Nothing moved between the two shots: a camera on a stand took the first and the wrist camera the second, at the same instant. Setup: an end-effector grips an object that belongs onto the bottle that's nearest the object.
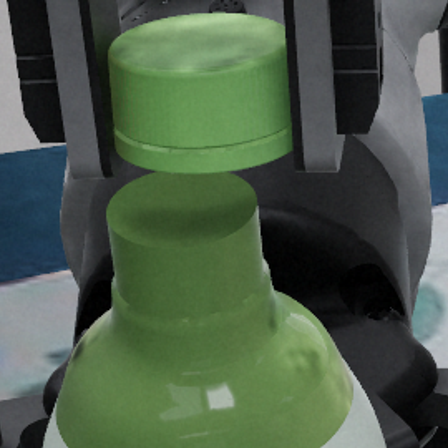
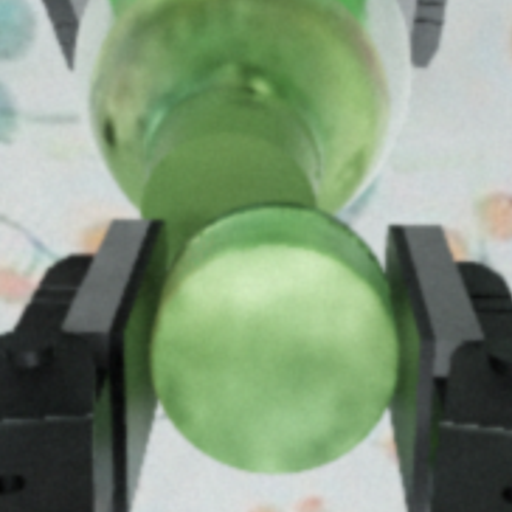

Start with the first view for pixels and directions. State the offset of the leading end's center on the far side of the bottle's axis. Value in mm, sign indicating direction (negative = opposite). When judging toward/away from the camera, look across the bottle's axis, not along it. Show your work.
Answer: The first view: leading end at (209, 140), bottle at (181, 206)
The second view: leading end at (275, 311), bottle at (228, 214)
Let g be the gap along the axis, d the offset away from the first view's camera, and s the offset to the right in the first view
s ≈ 5.9 mm
In the first view it looks 10.0 mm out along the axis: 0.85 g + 0.53 d = 10.0
In the second view it looks 12.0 mm out along the axis: 0.45 g - 0.86 d - 0.25 s = 12.0
Solving: g = 16.2 mm, d = -7.2 mm
Final answer: -7.2
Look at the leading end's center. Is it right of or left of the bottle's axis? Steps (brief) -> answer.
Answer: Leading end at (209, 140), bottle at (181, 206)
Gap along the axis ≈ 16.2 mm
Pushed straight on, it lands at (219, 224)
Its miss has a component of 35.6 px right
Scale that way ≈ 6.05 px/mm
Offset = 35.6 / 6.05 = 5.9 mm
Final answer: Right
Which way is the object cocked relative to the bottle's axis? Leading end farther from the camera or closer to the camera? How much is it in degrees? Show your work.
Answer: Leading end at (209, 140)
10 mm back along its center line: (204, 81)
If it were straight, that would be at (203, 85)
The difference has a component of 5.5 px farther from the camera
At about 3.11 px/mm, that's 5.5 / 3.11 = 1.8 mm
Its back end leans asin(1.8 / 10) = 10° that way, so its leading end points closer to the camera
Final answer: Closer, 10°
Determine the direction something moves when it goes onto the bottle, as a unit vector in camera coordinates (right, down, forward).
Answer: [0.05, 0.80, 0.60]
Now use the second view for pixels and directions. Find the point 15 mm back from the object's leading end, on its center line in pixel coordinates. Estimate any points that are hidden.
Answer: (274, 357)
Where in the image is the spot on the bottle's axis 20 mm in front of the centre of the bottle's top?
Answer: (220, 285)
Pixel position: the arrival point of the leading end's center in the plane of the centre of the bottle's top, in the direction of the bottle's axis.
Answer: (277, 252)
